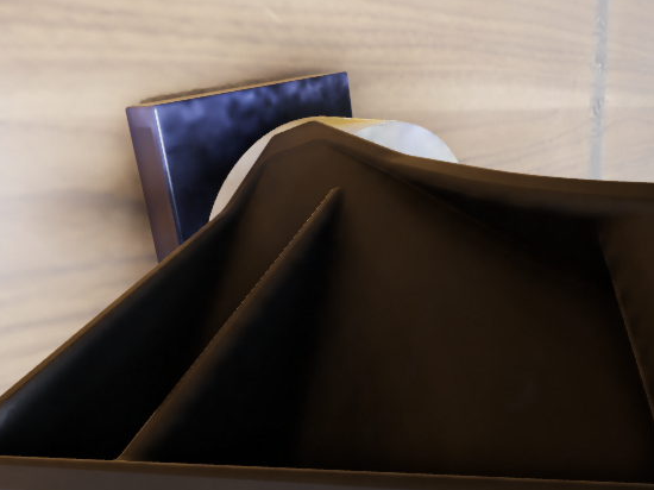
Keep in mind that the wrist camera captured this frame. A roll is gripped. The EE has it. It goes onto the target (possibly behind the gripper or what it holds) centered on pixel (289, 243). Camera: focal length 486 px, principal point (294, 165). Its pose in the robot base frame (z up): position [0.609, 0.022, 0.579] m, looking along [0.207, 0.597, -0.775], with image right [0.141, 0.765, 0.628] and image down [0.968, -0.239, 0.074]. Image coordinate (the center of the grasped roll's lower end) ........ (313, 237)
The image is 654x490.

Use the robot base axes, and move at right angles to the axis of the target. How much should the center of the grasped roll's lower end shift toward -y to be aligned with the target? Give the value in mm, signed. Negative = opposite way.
1.0

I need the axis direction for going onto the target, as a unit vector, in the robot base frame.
[0.00, 0.00, -1.00]
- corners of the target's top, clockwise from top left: (150, 104), (349, 69), (380, 335), (220, 443)

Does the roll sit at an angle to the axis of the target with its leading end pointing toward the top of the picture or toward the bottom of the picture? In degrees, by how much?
up, 3.1 deg

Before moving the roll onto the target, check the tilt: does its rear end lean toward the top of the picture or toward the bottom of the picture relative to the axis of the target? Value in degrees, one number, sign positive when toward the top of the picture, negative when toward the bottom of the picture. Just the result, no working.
-3.1
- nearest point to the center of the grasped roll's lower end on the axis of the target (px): (312, 251)
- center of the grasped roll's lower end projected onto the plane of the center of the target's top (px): (290, 231)
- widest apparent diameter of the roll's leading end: 247 px
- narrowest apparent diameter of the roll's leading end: 183 px

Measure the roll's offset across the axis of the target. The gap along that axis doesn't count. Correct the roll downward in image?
Yes
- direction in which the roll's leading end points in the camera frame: [-0.60, -0.12, 0.79]
